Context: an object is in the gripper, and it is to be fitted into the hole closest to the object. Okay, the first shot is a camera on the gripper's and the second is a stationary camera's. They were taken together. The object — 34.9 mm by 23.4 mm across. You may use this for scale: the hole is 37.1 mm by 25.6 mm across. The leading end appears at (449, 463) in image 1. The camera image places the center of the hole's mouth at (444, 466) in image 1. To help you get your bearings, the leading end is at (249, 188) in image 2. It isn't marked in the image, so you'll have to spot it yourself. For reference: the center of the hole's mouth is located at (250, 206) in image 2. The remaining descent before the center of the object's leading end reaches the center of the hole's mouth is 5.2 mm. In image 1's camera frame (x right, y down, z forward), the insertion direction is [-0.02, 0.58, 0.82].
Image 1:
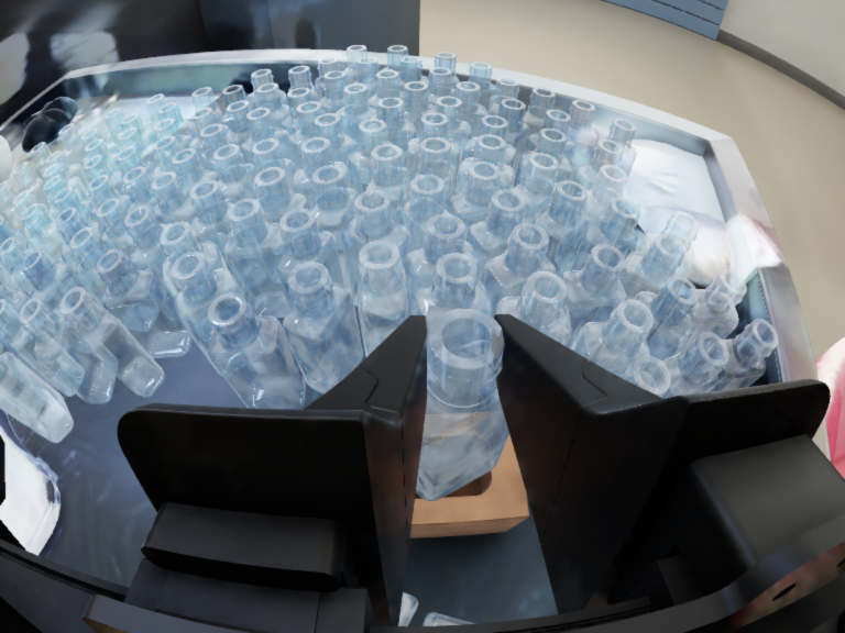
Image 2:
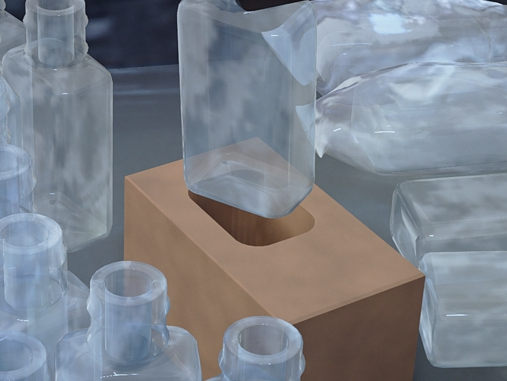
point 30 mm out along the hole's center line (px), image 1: (450, 442)
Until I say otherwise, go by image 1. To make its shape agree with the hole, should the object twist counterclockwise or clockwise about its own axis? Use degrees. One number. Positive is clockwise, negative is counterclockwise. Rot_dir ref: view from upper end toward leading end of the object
26.4
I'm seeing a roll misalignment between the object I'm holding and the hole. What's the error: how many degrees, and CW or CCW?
26.4° CCW
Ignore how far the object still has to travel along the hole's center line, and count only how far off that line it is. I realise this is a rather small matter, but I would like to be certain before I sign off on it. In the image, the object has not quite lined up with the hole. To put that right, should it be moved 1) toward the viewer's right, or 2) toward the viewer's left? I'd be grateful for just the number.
2
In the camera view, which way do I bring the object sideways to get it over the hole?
To the left
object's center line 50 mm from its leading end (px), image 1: (458, 402)
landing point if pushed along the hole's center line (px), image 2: (248, 203)
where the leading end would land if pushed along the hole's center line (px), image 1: (448, 466)
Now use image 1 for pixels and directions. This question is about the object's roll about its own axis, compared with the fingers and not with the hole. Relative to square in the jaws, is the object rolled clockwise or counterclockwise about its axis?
counterclockwise
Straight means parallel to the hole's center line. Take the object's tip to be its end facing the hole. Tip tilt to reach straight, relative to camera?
4.1° away from the camera.
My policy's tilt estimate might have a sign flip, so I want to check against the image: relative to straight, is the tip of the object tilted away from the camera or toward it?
The tip is tilted toward the camera.
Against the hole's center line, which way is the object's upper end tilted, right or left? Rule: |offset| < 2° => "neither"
left
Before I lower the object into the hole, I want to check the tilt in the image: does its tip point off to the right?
Yes
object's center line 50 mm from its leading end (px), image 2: (247, 36)
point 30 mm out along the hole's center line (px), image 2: (255, 115)
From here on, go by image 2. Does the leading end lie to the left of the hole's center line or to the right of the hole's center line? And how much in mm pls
left, 0.8 mm
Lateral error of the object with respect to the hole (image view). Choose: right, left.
Left
